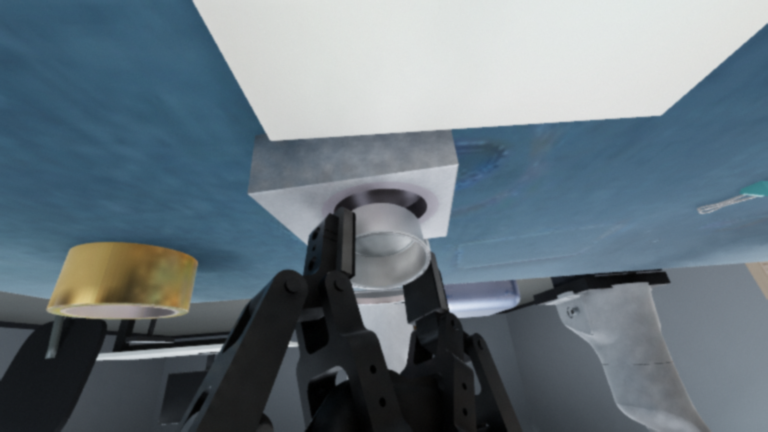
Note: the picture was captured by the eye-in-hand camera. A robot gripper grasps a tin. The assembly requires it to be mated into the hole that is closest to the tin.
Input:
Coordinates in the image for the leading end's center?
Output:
(378, 232)
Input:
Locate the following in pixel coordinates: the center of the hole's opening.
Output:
(380, 212)
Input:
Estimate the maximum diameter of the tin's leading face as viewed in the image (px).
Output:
84
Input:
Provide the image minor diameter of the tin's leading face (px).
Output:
55
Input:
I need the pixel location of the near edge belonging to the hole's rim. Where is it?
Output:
(379, 188)
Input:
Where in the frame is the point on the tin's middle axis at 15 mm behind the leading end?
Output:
(380, 254)
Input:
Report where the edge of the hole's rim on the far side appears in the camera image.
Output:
(381, 229)
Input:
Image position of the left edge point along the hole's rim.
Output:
(334, 215)
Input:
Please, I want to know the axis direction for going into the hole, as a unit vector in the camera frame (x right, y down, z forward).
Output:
[-0.08, -0.90, 0.42]
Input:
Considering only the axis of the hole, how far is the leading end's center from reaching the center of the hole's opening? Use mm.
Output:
7 mm
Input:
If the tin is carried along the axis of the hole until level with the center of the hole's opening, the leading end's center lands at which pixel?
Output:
(377, 220)
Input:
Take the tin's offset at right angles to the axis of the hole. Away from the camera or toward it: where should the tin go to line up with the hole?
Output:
Toward it
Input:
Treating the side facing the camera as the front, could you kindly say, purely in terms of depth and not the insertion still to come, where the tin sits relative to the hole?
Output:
Behind it
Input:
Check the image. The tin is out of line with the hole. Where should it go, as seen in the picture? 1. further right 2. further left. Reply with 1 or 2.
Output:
1
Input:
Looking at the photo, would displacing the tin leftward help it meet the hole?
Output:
No
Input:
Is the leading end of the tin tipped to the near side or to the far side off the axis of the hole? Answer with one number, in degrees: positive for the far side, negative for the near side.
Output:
19
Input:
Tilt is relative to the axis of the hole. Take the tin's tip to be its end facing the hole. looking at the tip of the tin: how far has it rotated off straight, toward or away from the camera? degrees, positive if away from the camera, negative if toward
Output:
+19°
